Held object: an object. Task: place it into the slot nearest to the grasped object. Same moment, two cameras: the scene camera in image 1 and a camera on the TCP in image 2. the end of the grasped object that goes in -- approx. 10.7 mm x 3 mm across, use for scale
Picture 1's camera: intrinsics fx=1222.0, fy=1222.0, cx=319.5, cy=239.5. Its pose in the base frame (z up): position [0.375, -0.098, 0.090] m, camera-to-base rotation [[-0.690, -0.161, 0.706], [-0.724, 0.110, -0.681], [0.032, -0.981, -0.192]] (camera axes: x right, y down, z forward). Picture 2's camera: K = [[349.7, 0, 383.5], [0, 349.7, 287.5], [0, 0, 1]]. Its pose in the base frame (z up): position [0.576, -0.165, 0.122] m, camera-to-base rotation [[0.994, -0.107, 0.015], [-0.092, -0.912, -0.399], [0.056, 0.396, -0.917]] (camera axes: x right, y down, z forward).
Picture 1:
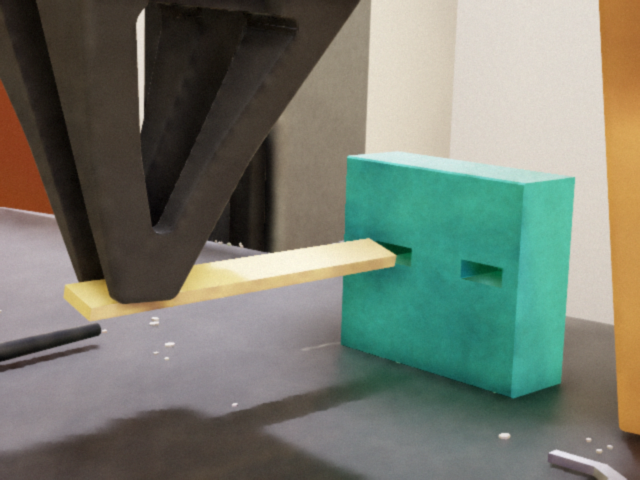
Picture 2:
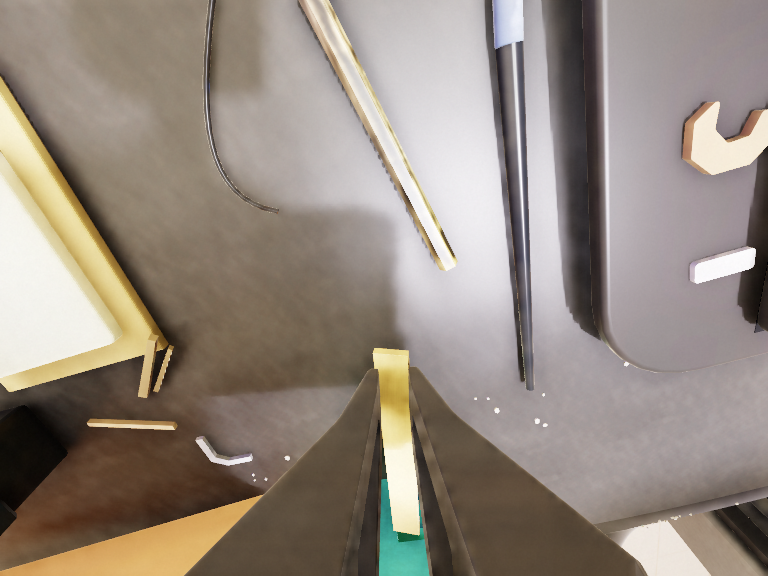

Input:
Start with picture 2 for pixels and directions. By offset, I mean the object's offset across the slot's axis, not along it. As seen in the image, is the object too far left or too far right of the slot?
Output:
Too far left
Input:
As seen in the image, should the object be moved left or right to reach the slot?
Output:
Right
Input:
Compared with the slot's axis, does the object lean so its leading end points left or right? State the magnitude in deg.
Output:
Left, 1 degree
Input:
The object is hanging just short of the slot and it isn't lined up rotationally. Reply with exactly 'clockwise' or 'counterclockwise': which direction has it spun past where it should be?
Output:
clockwise
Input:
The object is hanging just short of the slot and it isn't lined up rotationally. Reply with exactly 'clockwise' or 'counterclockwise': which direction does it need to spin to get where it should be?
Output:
counterclockwise
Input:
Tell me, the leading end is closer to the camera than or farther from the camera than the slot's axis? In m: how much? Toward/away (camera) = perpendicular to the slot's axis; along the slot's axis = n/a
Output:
Closer, 0.002 m
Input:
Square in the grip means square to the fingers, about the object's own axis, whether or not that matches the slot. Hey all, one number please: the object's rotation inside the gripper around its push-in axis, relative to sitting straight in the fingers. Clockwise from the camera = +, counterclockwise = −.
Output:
11°
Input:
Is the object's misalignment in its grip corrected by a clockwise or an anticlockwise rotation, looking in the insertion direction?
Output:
Anticlockwise
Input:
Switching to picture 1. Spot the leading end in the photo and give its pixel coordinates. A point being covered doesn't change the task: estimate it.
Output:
[382, 252]
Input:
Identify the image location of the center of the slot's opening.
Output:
[393, 253]
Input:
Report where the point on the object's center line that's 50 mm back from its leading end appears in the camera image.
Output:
[223, 277]
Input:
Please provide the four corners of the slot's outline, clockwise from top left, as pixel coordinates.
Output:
[375, 240], [411, 248], [411, 267], [375, 258]
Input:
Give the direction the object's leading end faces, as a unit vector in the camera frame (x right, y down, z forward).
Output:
[0.73, -0.11, 0.67]
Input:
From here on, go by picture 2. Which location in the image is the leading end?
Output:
[406, 529]
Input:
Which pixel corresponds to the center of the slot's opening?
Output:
[412, 534]
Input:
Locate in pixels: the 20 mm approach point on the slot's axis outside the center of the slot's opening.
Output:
[409, 503]
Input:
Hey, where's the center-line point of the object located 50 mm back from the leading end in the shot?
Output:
[399, 440]
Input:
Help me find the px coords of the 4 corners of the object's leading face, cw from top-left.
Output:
[394, 524], [419, 527], [419, 535], [393, 531]
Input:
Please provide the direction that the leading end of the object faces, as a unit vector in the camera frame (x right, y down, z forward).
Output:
[0.08, 0.91, 0.40]
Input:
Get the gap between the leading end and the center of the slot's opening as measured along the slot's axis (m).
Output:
0.006 m
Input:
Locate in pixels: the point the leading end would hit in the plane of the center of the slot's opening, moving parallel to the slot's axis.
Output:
[407, 539]
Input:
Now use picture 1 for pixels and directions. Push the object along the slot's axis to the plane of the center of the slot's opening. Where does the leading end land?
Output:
[399, 249]
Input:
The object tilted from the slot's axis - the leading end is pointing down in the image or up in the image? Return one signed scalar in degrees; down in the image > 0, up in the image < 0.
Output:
0
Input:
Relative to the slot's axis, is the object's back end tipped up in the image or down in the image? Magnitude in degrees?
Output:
0 degrees
